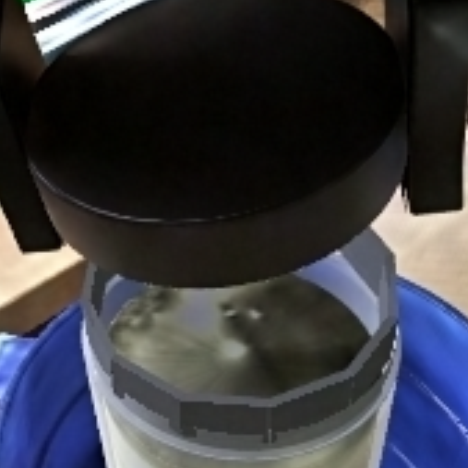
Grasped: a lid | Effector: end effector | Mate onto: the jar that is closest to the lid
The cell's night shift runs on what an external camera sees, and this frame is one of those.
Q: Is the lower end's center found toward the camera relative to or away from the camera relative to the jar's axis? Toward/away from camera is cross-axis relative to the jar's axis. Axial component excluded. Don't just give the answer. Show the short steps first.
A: Lower end at (215, 157), jar at (235, 278)
Gap along the axis ≈ 13.3 mm
Pushed straight on, it lands at (216, 221)
Its miss has a component of 56.9 px away from the camera
Scale that way ≈ 4.77 px/mm
Offset = 56.9 / 4.77 = 11.9 mm
=> Away

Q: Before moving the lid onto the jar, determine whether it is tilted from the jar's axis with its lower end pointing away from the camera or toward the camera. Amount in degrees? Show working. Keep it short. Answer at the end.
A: If it were straight, the lid would be seen about 49° from end-on
It's seen about 48° from end-on
Its top leans 49 - 48 = 1° toward the camera, so its lower end points away from the camera
=> Away, 1°

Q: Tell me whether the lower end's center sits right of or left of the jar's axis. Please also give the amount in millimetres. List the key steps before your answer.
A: Lower end at (215, 157), jar at (235, 278)
Gap along the axis ≈ 13.3 mm
Pushed straight on, it lands at (216, 221)
Its miss has a component of 19.1 px left
Scale that way ≈ 6.7 px/mm
Offset = 19.1 / 6.7 = 2.9 mm
=> Left, 2.9 mm

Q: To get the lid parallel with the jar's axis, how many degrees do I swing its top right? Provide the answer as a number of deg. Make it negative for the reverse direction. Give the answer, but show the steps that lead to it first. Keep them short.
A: Lower end at (215, 157)
10 mm back along its center line: (205, 105)
If it were straight, that would be at (214, 103)
The difference has a component of 9.5 px left
At about 7.33 px/mm, that's 9.5 / 7.33 = 1.3 mm
Its top leans asin(1.3 / 10) = 7° that way, so its lower end points right
=> 7
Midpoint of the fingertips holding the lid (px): (225, 204)
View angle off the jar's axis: 42°
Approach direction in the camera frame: [0.16, 0.66, 0.73]
